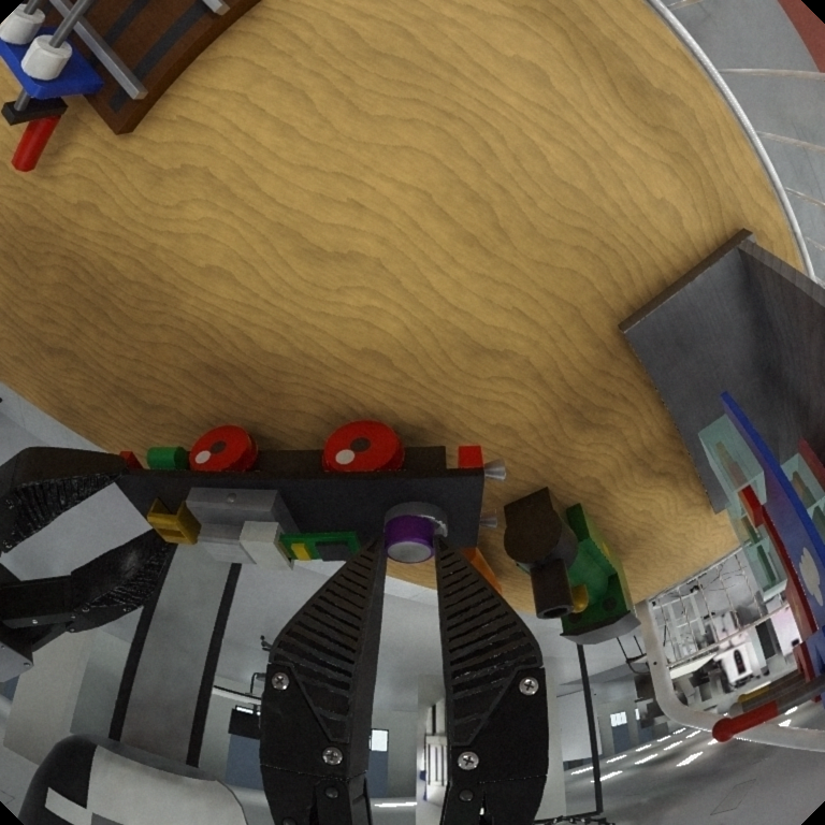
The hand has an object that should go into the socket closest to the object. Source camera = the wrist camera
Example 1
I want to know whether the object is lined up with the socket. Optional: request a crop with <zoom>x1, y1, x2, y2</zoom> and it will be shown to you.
<zoom>370, 460, 480, 570</zoom>
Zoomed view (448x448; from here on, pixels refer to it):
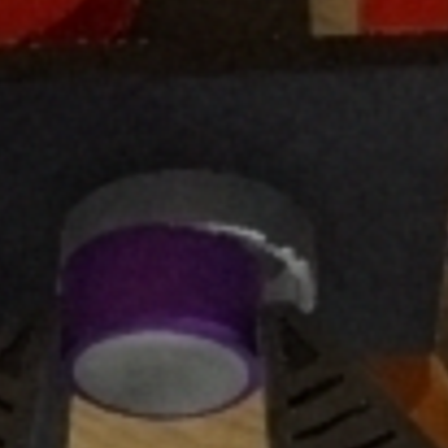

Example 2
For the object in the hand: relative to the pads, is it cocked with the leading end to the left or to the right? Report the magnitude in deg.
0 degrees

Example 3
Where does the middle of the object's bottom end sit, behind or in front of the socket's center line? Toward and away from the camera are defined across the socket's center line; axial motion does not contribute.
in front

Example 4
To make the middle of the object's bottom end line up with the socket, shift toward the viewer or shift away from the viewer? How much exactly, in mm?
away, 3.4 mm
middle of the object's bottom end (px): (164, 276)
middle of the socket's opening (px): (187, 295)
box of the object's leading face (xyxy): [61, 218, 267, 328]
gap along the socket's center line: 0.2 mm
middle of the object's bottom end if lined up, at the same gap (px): (187, 296)
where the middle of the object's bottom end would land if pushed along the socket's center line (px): (164, 274)
